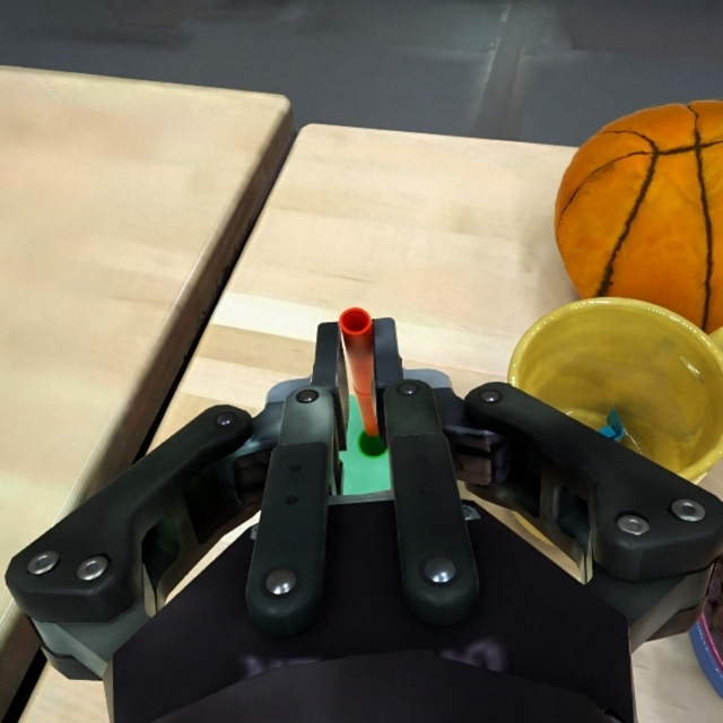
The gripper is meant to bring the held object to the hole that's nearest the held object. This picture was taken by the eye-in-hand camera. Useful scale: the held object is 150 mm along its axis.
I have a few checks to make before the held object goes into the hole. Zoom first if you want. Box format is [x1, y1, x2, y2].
[330, 370, 450, 490]
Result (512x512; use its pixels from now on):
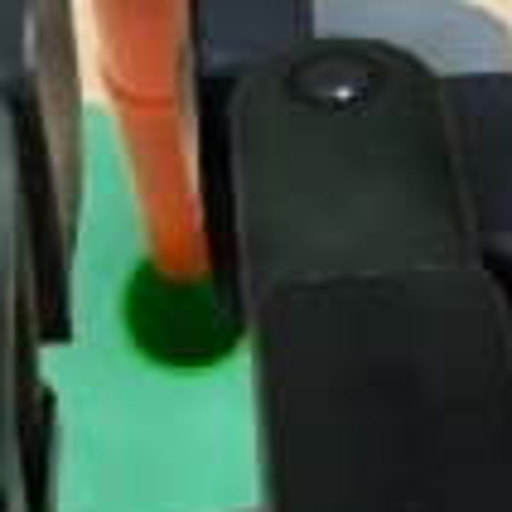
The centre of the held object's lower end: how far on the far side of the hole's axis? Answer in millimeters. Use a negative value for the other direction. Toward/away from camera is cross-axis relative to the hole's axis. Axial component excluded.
+7.4
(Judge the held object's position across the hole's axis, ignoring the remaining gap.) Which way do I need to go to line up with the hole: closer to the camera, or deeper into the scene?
Closer to the camera.
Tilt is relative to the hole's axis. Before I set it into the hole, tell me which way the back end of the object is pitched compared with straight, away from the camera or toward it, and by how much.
Toward the camera by 15.4°
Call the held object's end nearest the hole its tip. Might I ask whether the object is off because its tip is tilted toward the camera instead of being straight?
No
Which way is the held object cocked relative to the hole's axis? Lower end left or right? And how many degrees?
Left, 0.6 degrees
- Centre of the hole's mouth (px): (189, 304)
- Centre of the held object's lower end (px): (184, 237)
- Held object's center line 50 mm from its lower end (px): (168, 139)
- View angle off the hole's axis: 25.3 degrees
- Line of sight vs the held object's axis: 11.3 degrees
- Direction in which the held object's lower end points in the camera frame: [0.05, 0.29, 0.96]
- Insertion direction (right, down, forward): [0.12, 0.52, 0.84]
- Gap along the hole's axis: 2.4 mm
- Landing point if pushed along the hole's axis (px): (186, 246)
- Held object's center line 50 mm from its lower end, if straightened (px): (135, 20)
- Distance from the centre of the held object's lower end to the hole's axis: 7.4 mm
